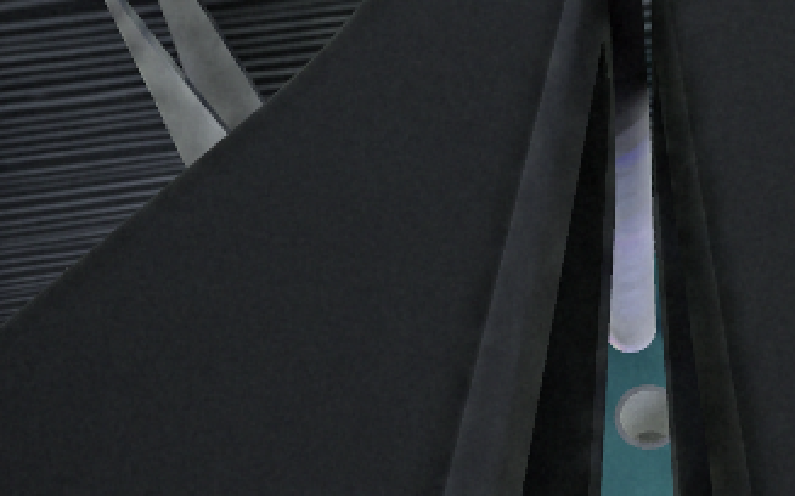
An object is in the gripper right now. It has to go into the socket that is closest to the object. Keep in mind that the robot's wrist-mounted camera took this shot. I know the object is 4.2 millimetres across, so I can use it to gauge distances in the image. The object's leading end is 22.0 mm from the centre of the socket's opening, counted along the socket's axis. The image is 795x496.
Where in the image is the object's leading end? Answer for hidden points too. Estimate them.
[630, 331]
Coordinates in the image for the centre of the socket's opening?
[648, 416]
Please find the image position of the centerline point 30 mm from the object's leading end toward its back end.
[617, 117]
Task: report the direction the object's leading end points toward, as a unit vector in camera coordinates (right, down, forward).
[0.04, 0.60, 0.80]
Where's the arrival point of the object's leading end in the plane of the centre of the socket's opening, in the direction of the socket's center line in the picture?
[637, 436]
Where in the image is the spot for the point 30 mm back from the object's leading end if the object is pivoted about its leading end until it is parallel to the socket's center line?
[615, 113]
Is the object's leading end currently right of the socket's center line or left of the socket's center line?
left
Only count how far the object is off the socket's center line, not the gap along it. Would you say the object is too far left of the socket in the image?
Yes
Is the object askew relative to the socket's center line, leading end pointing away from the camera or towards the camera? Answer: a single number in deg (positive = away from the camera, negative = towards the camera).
+1
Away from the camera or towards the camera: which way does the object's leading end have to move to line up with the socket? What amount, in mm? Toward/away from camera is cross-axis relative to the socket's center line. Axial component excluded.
away, 2.0 mm
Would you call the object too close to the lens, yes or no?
Yes
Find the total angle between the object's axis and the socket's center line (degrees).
1 deg
